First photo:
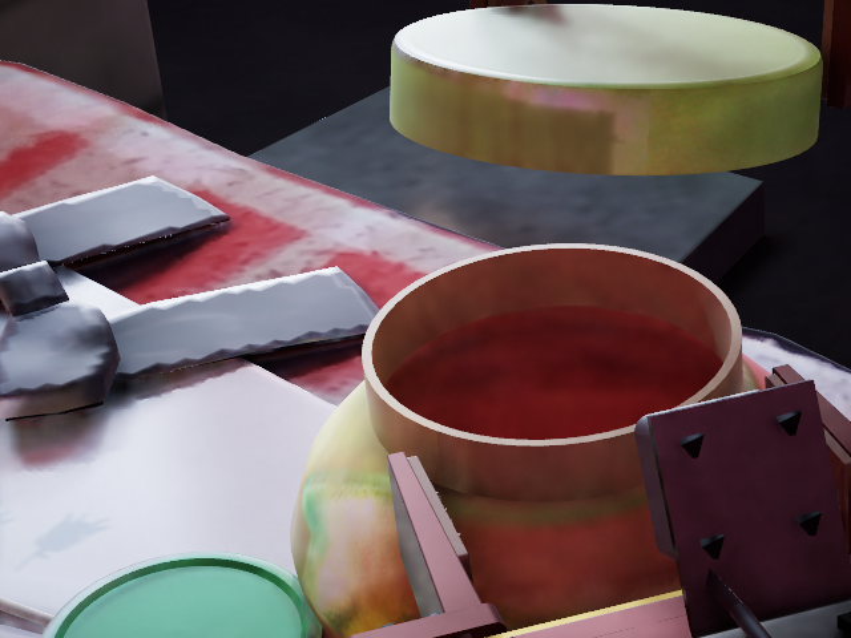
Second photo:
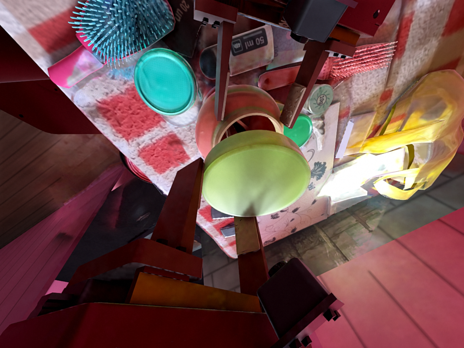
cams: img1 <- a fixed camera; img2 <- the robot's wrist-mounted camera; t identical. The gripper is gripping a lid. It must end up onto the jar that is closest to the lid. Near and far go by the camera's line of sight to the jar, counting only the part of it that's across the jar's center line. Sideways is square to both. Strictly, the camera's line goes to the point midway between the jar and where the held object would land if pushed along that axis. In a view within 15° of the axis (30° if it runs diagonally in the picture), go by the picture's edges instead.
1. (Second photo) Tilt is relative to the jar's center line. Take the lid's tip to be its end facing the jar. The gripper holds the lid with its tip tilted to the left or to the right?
The tip is tilted to the right.
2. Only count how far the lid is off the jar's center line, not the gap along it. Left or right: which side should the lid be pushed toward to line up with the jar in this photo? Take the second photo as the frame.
right
